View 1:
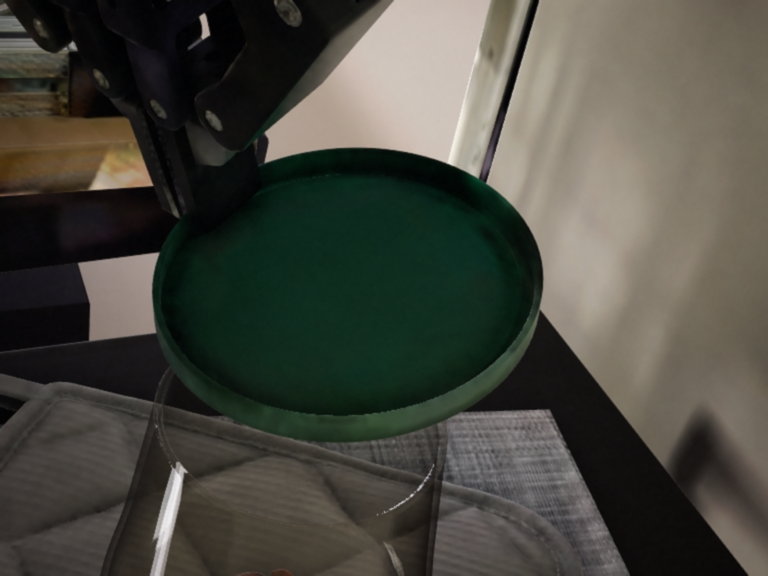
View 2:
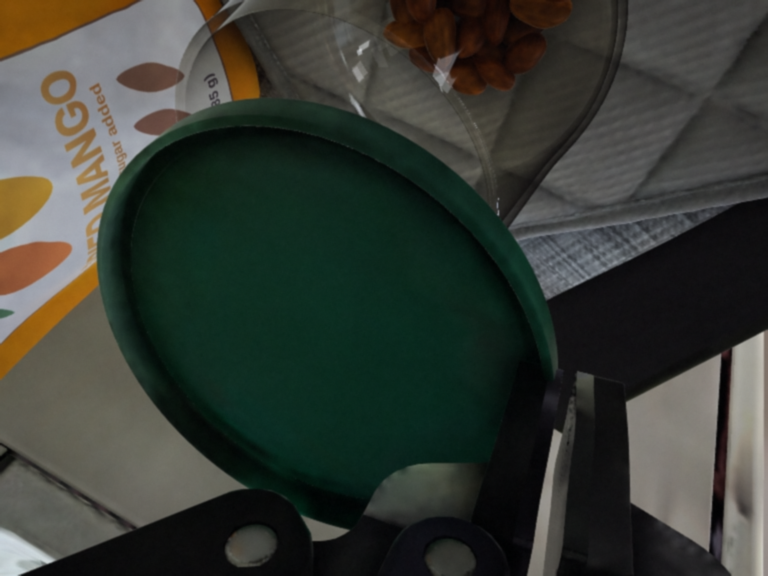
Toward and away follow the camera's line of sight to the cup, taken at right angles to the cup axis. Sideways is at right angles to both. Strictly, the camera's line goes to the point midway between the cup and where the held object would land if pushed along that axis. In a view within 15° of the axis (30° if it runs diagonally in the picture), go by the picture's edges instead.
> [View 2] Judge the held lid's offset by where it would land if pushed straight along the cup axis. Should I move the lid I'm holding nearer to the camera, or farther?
I should move it nearer.
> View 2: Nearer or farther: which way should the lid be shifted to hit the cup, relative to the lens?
Nearer
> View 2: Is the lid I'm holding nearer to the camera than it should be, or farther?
It's farther than it should be.
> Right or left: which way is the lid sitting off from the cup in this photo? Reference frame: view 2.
right
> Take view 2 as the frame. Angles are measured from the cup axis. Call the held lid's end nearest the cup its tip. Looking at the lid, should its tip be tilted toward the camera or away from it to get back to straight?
toward
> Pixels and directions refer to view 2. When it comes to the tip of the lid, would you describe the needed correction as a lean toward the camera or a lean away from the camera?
Toward
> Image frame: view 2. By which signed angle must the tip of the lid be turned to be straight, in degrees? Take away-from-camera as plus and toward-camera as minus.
-12°
